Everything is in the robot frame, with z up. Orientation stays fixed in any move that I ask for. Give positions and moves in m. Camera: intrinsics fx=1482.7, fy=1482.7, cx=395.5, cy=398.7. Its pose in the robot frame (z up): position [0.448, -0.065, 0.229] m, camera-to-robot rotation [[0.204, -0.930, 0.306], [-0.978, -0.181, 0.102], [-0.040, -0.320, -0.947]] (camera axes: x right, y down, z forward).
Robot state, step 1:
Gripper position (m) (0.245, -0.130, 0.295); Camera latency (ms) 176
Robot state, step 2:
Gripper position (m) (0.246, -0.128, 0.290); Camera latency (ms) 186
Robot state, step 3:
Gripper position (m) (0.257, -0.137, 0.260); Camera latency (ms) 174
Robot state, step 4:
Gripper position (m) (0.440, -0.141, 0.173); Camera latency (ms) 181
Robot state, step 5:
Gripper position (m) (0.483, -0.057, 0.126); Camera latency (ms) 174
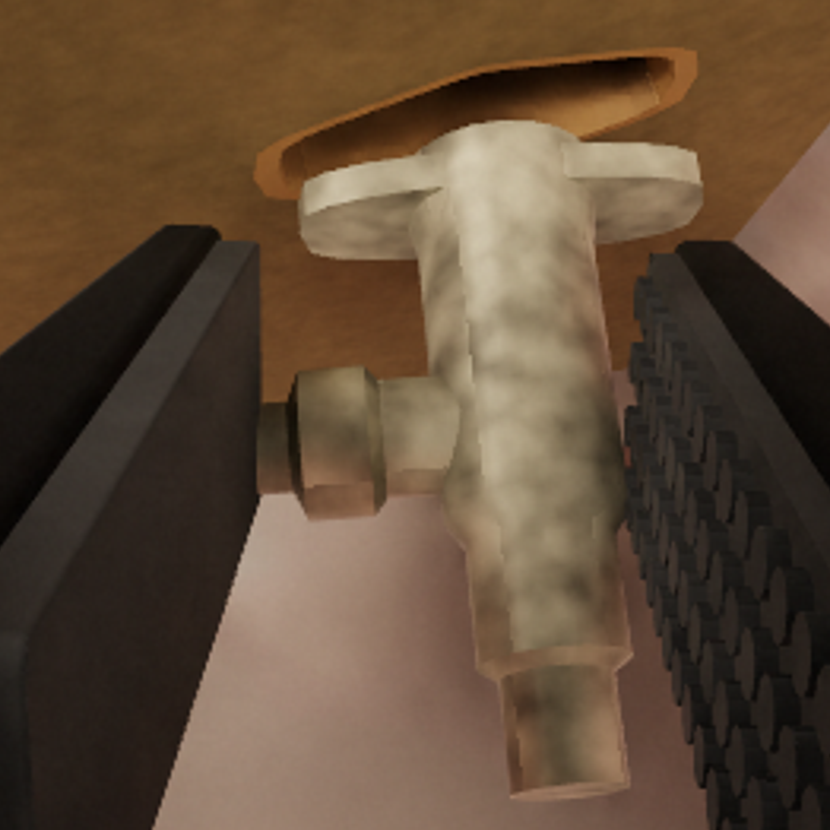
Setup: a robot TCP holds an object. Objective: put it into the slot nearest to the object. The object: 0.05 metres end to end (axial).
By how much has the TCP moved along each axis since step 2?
(0.237, 0.071, -0.164)

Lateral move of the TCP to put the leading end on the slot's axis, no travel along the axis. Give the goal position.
(0.483, -0.057, 0.126)
